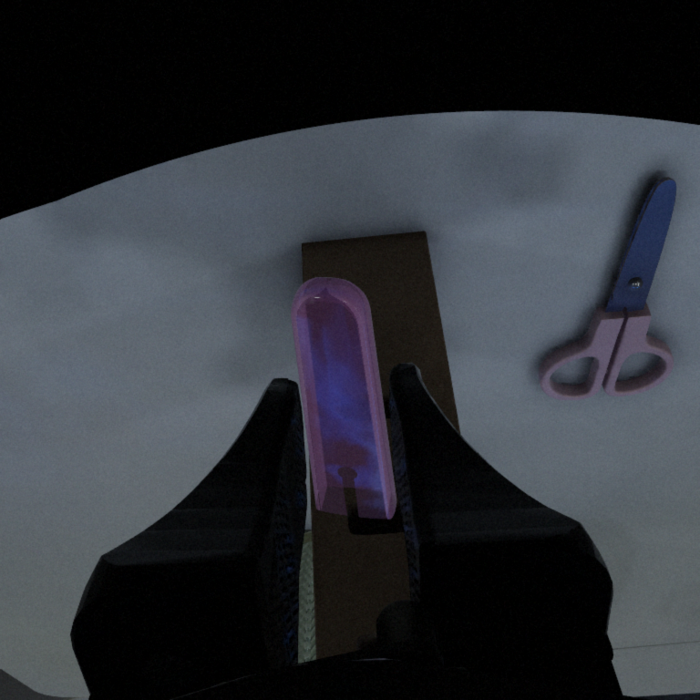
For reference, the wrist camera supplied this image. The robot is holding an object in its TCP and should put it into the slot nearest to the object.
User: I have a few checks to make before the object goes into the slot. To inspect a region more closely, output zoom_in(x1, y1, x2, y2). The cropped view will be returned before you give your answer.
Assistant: zoom_in(190, 260, 500, 570)
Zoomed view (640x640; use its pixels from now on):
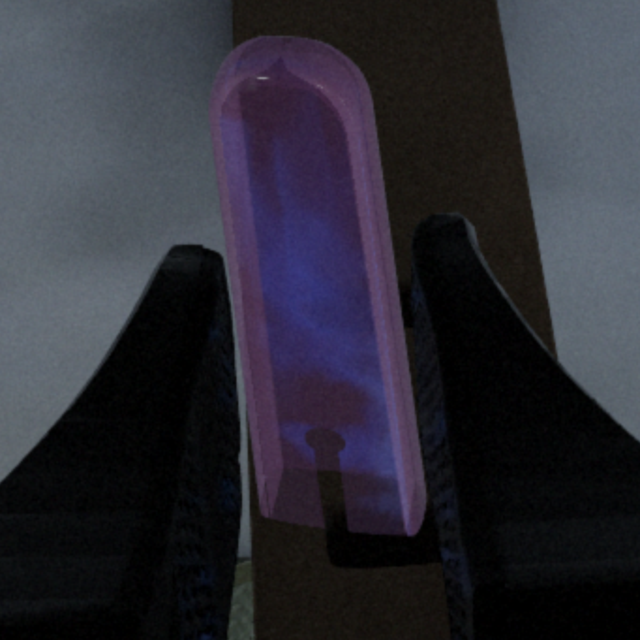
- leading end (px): [343, 501]
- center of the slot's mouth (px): [410, 527]
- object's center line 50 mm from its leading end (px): [304, 202]
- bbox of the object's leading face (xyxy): [260, 467, 426, 535]
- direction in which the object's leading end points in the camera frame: [0.08, 0.69, 0.72]
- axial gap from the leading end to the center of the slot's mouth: 15.9 mm
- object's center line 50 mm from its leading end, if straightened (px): [304, 247]
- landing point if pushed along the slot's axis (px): [352, 560]
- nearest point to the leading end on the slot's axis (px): [405, 466]

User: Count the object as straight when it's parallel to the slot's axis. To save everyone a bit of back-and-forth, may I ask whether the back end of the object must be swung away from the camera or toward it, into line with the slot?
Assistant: Toward

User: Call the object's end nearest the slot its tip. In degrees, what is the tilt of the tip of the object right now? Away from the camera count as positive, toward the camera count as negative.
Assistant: -6.1°

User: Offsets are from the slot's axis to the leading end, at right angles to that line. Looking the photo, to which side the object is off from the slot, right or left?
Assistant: Left

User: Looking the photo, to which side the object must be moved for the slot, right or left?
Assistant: Right

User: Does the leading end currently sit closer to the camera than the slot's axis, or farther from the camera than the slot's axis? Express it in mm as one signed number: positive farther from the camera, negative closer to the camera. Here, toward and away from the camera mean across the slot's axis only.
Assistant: -3.4

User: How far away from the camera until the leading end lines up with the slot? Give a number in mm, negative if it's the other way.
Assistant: 3.4

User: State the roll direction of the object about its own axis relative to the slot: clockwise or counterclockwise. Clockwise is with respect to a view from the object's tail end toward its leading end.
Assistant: clockwise

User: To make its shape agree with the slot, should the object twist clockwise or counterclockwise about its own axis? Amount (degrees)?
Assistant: counterclockwise, 14.1°

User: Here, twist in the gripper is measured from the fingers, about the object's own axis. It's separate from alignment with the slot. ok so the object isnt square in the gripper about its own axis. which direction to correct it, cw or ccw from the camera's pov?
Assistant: ccw

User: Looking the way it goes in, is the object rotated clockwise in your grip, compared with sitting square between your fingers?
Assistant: Yes
